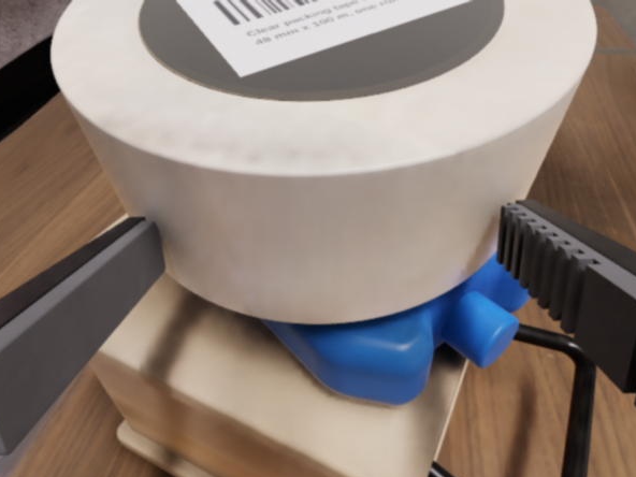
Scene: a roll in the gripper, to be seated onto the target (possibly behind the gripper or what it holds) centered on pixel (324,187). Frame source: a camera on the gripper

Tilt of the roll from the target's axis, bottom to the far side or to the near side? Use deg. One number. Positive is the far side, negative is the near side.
10
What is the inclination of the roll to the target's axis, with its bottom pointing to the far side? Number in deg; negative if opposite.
10
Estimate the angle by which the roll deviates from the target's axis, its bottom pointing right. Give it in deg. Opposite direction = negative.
0
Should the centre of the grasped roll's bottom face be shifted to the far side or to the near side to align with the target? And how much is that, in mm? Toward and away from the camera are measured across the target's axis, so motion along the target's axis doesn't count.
6 mm to the far side
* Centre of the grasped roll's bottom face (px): (323, 158)
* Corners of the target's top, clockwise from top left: (143, 156), (300, 97), (561, 228), (376, 373)
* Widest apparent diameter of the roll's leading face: 391 px
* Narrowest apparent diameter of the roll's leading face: 266 px
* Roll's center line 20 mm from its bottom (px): (322, 103)
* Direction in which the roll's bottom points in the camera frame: [0.04, 0.60, 0.80]
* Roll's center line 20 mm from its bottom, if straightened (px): (321, 96)
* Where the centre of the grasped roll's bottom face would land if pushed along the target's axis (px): (324, 198)
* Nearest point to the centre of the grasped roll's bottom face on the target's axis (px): (323, 148)
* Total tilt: 10°
